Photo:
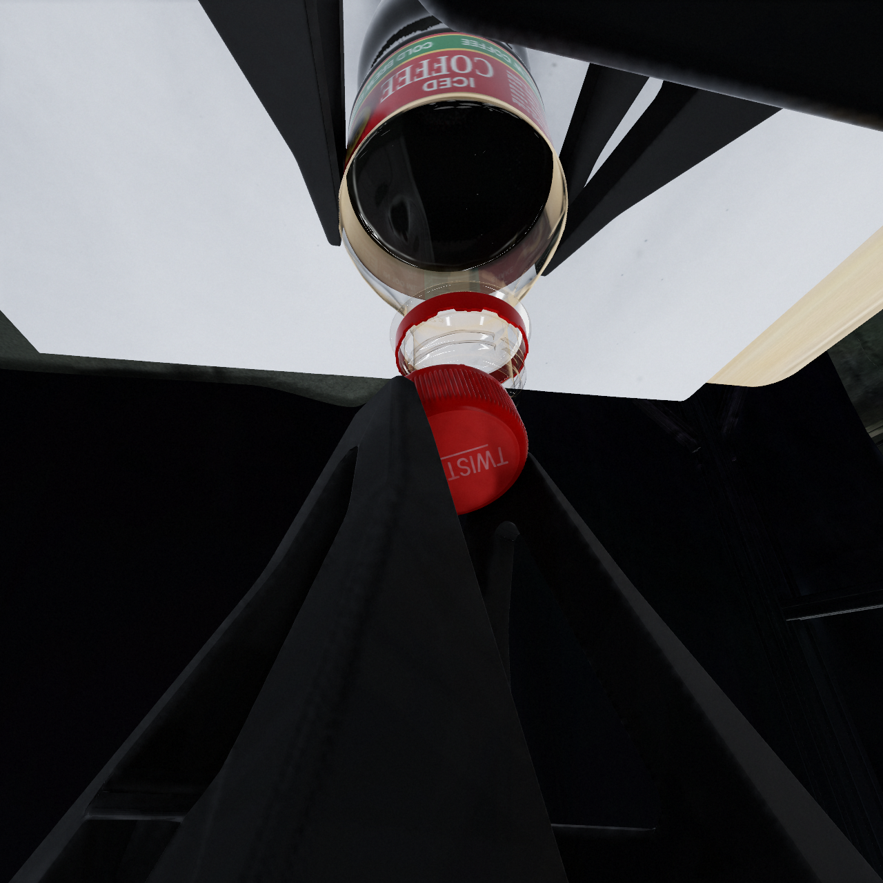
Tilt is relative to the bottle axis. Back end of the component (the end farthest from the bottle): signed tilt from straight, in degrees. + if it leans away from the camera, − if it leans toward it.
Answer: -22°

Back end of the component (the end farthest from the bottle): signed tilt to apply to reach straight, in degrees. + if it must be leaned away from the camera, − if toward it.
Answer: 22°

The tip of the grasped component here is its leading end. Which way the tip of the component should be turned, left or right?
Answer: It should be turned to the right.

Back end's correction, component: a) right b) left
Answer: b

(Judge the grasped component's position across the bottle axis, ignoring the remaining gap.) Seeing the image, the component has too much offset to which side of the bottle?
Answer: The left
